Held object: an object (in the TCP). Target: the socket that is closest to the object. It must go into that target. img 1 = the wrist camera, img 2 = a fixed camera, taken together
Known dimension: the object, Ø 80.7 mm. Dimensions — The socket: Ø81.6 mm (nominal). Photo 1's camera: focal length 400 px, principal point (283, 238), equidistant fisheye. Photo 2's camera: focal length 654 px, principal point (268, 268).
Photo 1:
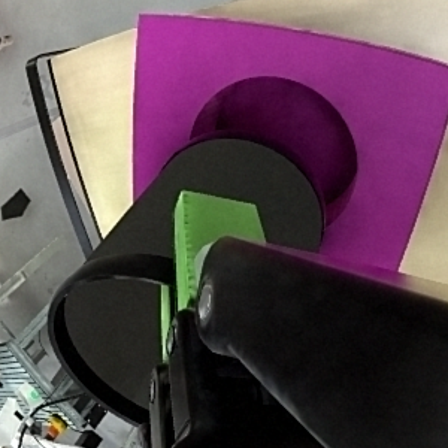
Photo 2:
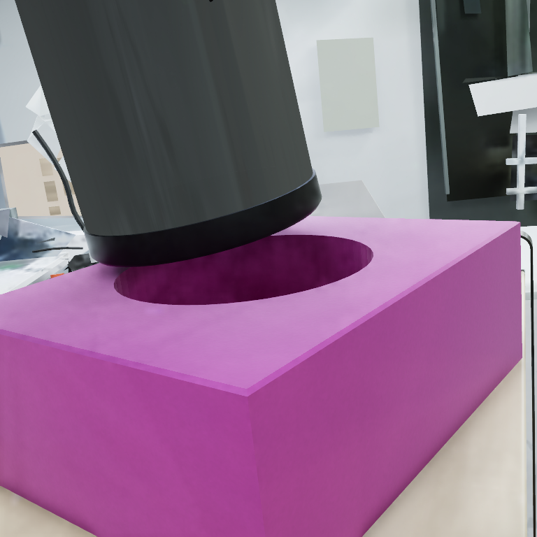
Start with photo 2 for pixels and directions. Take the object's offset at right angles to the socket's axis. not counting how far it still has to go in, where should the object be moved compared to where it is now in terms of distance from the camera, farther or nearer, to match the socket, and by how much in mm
nearer, 21.2 mm
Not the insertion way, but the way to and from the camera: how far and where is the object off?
21.2 mm too far from the camera
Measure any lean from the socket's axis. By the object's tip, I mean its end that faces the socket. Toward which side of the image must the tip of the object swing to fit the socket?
Left
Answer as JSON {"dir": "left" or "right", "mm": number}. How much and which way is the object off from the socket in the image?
{"dir": "left", "mm": 10.2}
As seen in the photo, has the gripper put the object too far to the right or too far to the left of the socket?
It has put it too far to the left.
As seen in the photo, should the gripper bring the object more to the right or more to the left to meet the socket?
It should bring it more to the right.
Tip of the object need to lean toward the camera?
Yes
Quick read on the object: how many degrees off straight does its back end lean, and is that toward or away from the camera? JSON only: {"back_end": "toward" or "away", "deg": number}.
{"back_end": "toward", "deg": 3}
